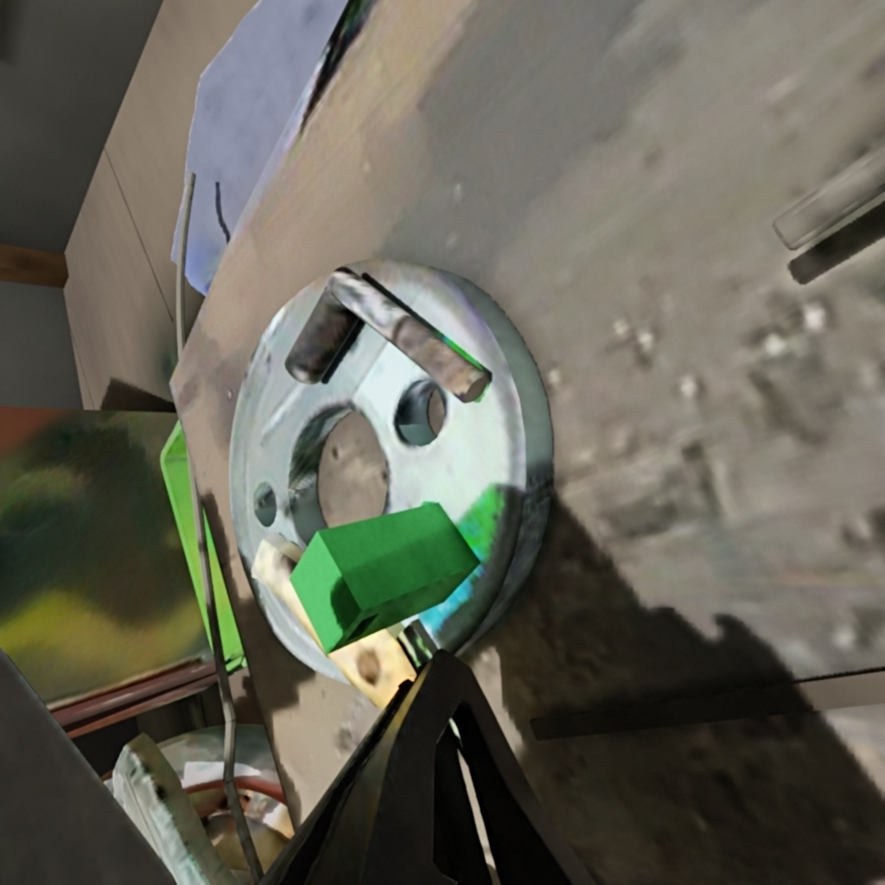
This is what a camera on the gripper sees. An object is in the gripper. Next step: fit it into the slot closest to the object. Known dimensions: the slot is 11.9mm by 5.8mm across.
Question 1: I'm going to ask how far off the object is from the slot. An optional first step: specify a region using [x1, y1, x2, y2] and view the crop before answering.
[290, 530, 470, 710]
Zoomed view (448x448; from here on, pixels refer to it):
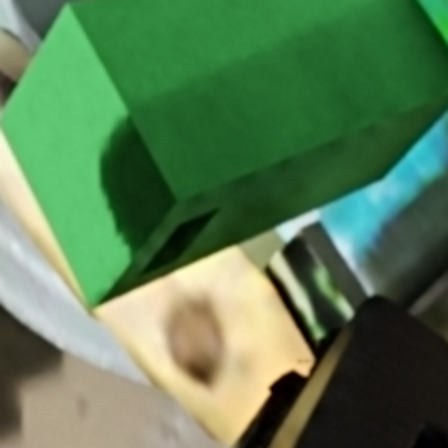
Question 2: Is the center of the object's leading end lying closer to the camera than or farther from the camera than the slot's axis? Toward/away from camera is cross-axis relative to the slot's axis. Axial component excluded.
farther
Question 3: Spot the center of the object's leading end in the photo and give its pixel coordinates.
(290,243)
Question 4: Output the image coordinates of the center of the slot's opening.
(178,243)
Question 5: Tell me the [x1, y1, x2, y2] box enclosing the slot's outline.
[135, 206, 221, 278]
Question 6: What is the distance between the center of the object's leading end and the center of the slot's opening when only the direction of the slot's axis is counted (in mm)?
4.5 mm
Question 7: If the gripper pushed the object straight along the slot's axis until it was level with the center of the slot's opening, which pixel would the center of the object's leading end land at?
(271,210)
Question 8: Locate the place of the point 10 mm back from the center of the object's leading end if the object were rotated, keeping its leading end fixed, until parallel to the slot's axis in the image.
(336,320)
